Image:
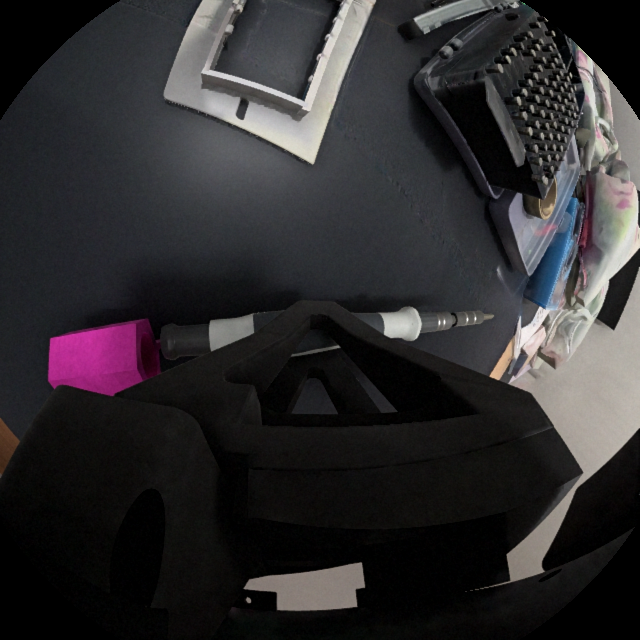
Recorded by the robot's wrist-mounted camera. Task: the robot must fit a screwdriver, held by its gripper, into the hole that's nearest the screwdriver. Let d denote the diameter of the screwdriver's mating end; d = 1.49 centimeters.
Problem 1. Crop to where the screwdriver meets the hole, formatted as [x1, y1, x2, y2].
[110, 260, 250, 400]
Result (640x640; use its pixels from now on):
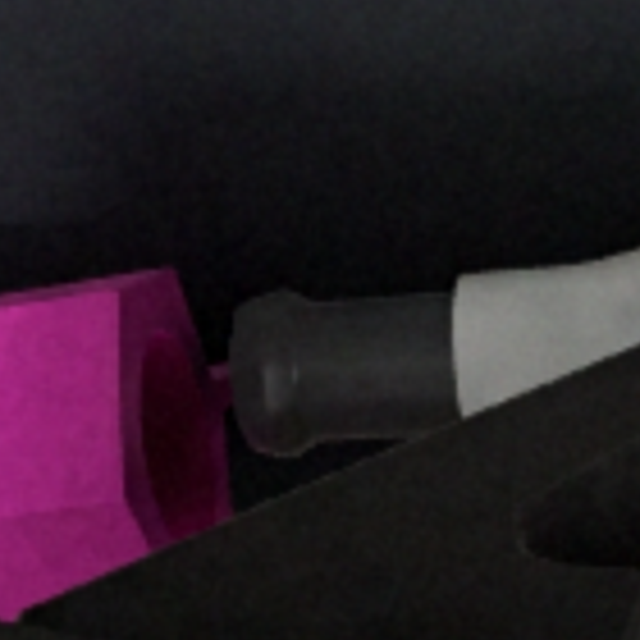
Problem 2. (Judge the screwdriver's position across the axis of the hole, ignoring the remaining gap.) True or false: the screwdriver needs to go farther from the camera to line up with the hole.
False
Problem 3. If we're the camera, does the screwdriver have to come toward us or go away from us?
toward us
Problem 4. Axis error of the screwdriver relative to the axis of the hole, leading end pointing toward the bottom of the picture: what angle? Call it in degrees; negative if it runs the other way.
-5
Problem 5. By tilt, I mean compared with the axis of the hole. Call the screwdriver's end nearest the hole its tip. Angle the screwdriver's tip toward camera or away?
toward
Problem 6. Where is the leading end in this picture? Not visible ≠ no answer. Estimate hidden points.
[253, 374]
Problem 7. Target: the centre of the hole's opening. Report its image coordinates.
[179, 444]
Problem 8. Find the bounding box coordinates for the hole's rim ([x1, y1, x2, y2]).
[139, 331, 215, 557]
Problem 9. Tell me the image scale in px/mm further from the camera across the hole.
3.9
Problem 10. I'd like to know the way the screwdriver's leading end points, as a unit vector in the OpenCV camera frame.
[-0.96, 0.07, -0.26]
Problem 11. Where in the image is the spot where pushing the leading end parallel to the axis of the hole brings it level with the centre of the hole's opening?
[198, 383]
